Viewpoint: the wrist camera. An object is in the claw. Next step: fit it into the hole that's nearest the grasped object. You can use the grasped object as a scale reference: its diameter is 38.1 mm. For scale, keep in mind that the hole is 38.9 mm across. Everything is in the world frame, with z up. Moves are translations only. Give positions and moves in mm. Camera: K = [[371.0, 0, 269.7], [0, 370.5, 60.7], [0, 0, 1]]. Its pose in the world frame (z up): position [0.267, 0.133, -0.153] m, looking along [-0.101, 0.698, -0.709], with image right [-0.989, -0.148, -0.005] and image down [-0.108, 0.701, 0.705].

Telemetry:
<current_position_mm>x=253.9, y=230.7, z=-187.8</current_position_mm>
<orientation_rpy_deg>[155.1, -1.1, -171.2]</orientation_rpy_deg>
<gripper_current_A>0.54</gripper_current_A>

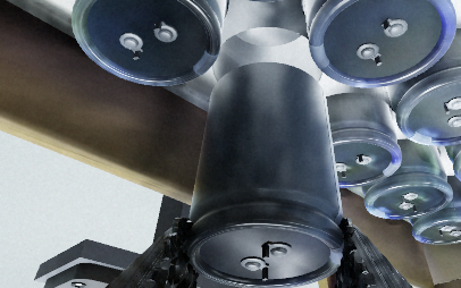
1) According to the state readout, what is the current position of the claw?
x=253.9, y=230.7, z=-187.8
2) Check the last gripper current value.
0.54 A
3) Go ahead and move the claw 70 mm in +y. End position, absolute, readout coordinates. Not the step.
x=253.9, y=300.7, z=-187.8
